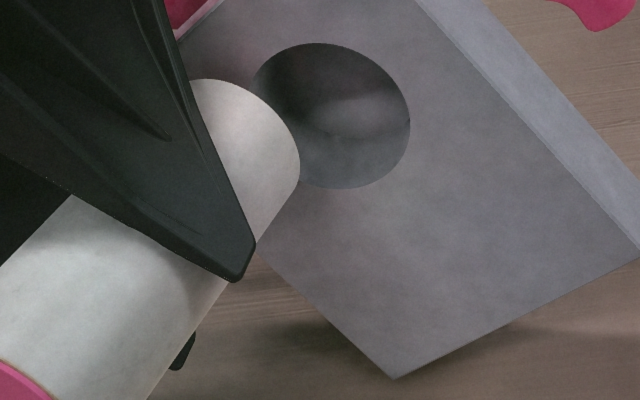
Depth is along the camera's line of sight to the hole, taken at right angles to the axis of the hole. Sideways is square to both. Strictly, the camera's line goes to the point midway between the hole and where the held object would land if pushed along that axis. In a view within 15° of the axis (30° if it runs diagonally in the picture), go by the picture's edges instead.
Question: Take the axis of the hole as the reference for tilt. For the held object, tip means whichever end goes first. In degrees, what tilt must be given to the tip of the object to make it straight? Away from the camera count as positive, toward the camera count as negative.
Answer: +8°
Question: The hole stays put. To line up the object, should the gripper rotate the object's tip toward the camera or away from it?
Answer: Rotate the tip 8° away from the camera.
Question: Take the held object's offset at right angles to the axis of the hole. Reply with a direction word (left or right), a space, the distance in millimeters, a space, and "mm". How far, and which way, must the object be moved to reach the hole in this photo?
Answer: right 20.4 mm
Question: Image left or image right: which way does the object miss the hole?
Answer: Image left
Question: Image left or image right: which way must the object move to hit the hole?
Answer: Image right
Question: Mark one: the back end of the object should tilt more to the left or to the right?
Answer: right
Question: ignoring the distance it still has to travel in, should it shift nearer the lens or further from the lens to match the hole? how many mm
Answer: nearer the lens, 11.4 mm
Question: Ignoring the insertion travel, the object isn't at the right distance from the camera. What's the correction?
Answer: Bring it closer to the camera.
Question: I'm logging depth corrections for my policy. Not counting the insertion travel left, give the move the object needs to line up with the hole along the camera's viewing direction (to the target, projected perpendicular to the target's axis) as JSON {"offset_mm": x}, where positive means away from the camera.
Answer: {"offset_mm": -11.4}
